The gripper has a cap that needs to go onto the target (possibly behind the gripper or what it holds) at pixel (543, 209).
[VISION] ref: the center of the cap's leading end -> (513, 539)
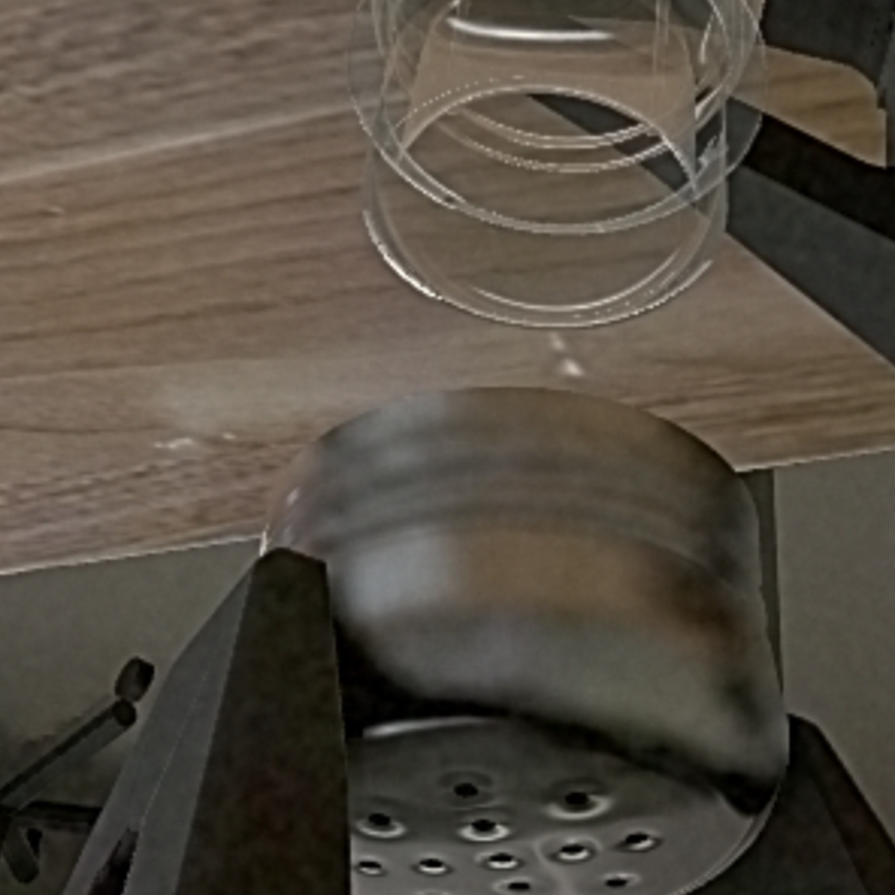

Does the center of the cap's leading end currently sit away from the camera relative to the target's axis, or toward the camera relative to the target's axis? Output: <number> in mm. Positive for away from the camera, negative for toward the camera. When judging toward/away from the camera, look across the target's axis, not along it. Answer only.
1.8
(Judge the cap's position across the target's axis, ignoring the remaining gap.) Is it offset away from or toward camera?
Away
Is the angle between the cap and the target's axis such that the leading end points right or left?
Left
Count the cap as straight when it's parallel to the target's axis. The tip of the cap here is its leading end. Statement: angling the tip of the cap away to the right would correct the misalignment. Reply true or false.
true
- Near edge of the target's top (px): (557, 67)
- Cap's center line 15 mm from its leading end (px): (505, 752)
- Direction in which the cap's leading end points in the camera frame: [-0.01, -0.67, 0.74]
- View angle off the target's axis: 44.9°
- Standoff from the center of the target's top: 30.1 mm
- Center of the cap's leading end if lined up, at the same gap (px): (510, 524)
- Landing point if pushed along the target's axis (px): (544, 225)
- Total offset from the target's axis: 1.8 mm
